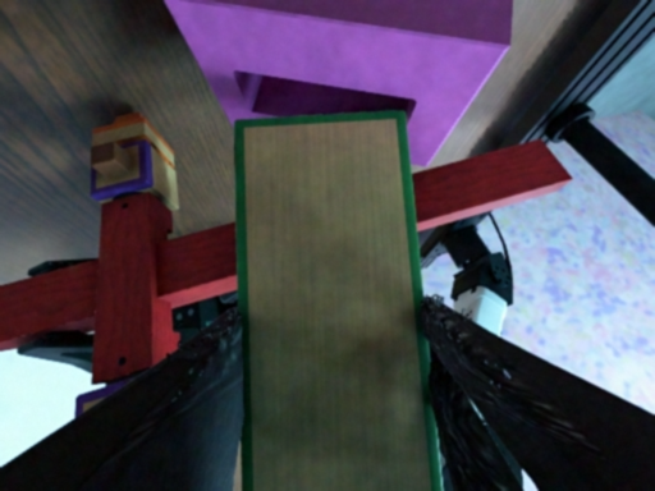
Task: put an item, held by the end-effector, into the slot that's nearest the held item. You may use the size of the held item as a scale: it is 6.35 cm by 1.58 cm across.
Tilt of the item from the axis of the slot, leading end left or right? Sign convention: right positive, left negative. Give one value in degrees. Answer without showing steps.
-16
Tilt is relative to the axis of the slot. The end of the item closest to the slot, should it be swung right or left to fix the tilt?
It should be swung right.
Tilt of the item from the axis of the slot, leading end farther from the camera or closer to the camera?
closer
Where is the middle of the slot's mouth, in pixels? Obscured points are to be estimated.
(323, 106)
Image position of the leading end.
(320, 125)
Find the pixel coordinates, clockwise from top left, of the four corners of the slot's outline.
(231, 69), (418, 99), (402, 137), (248, 111)
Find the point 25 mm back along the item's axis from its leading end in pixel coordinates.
(323, 186)
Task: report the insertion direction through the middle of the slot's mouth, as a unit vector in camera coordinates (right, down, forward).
[0.20, -0.95, 0.22]
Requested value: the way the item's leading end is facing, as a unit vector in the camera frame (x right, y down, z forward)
[-0.06, -0.99, 0.11]
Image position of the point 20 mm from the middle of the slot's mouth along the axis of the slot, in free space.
(313, 149)
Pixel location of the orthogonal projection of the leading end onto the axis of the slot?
(319, 125)
